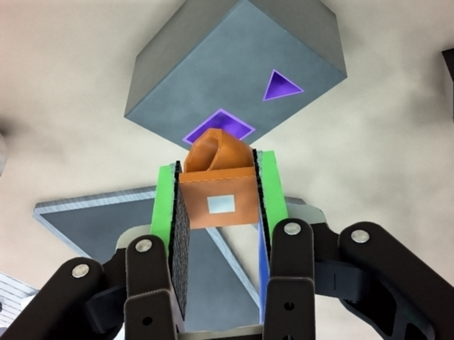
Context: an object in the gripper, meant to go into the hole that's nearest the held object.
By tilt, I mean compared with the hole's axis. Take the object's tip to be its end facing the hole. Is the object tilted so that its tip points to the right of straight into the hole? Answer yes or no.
no

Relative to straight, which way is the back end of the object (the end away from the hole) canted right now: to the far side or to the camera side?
Camera side

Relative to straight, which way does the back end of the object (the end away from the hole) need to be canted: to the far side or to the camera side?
Far side

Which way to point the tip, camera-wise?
Toward the camera.

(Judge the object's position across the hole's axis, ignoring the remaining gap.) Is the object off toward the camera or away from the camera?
toward the camera
